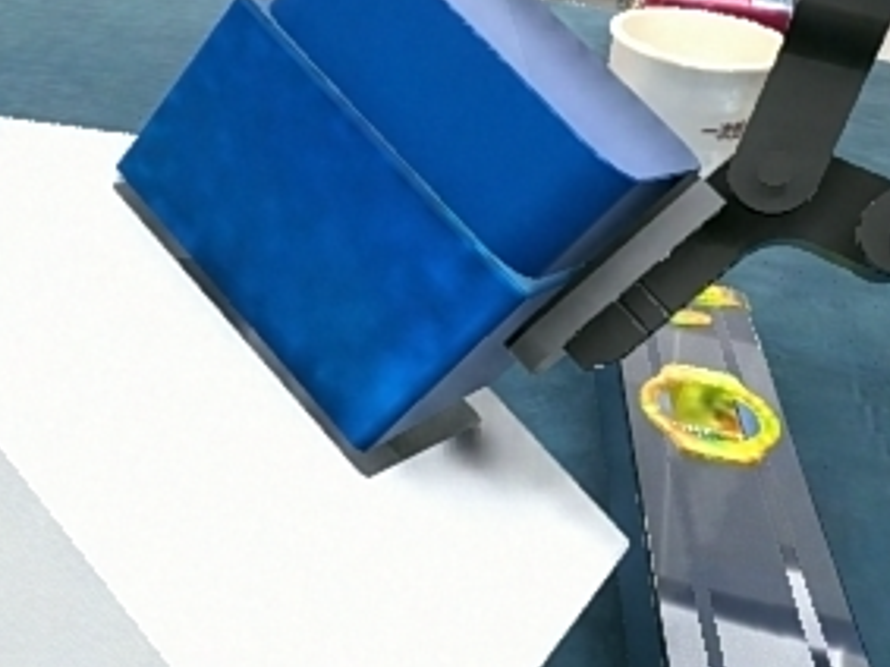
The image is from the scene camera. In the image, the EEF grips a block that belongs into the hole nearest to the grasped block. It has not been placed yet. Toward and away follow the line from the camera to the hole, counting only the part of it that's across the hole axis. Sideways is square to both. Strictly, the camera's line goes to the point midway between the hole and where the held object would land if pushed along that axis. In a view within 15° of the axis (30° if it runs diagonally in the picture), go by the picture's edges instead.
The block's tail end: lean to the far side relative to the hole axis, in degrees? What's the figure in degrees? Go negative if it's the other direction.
-6
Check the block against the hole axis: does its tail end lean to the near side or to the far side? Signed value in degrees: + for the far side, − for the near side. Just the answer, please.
-6
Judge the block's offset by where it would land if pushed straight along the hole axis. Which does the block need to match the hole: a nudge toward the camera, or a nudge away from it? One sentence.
It needs a nudge toward the camera.
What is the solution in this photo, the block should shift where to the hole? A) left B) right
B
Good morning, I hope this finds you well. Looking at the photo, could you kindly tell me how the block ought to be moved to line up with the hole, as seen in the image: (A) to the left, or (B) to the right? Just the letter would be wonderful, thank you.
B
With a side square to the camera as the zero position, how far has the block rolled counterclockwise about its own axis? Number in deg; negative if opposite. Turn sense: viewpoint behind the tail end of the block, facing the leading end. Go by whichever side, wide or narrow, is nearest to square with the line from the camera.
-15
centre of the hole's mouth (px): [314, 313]
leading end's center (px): [322, 281]
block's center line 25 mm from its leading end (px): [414, 179]
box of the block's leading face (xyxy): [110, 154, 498, 455]
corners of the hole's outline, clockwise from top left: [107, 182], [278, 194], [484, 420], [365, 480]
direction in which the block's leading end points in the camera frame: [-0.57, 0.63, 0.53]
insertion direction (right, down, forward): [-0.62, 0.66, 0.44]
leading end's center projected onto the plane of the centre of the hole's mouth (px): [307, 297]
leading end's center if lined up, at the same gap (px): [330, 296]
